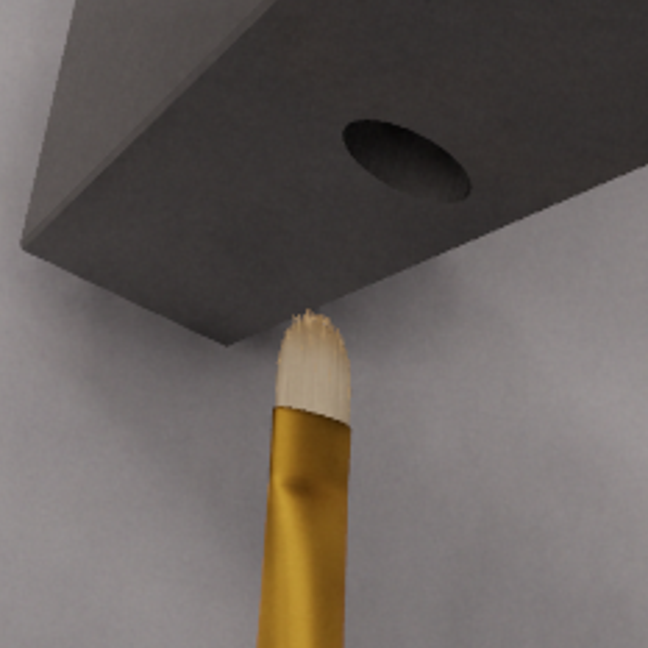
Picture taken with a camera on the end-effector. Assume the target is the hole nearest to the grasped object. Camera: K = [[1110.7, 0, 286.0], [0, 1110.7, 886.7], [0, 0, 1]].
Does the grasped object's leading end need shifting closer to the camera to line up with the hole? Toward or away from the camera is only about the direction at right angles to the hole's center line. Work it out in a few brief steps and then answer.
Leading end at [319, 311], hole at [408, 163]
Gap along the axis ≈ 13.1 mm
Pushed straight in, it lands at [365, 137]
Its miss has a component of 11.7 px closer to the camera
Scale that way ≈ 6.91 px/mm
Offset = 11.7 / 6.91 = 1.7 mm
=> No
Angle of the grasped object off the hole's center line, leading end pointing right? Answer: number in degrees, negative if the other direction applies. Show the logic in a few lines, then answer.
Leading end at [319, 311]
20 mm back along its center line: [305, 569]
If it were straight, that would be at [253, 564]
The difference has a component of 51.5 px right
At about 12.58 px/mm, that's 51.5 / 12.58 = 4.1 mm
Its back end leans asin(4.1 / 20) = 12° that way, so its leading end points left
=> -12
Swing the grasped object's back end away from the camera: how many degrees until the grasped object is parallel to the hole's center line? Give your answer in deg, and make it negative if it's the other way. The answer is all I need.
5
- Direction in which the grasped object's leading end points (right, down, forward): [0.05, -1.00, -0.05]
